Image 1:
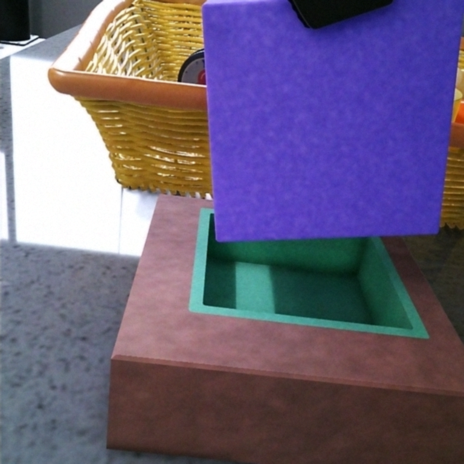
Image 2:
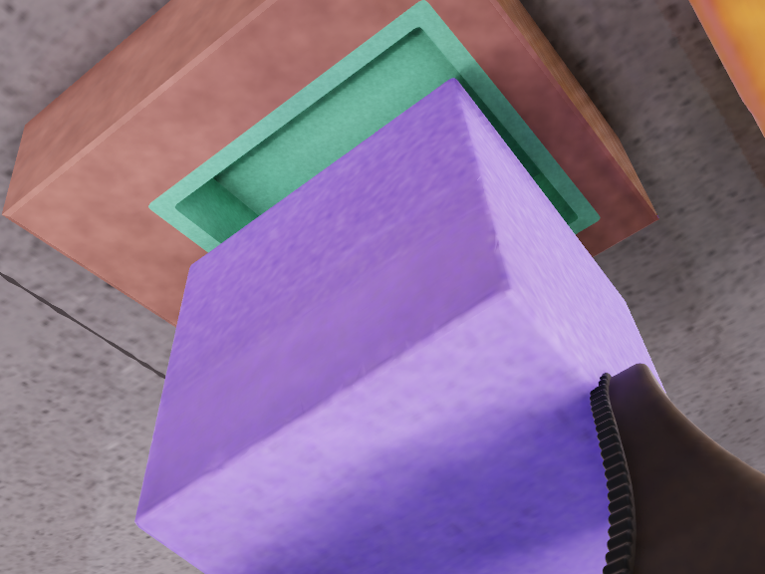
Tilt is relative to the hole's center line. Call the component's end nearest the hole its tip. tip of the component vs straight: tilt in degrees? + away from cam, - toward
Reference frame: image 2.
+10.6°

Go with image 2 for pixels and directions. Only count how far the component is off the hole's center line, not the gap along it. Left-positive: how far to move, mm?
3 mm

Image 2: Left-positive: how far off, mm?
-3 mm

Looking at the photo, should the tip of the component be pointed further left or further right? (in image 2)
It should be pointed further left.
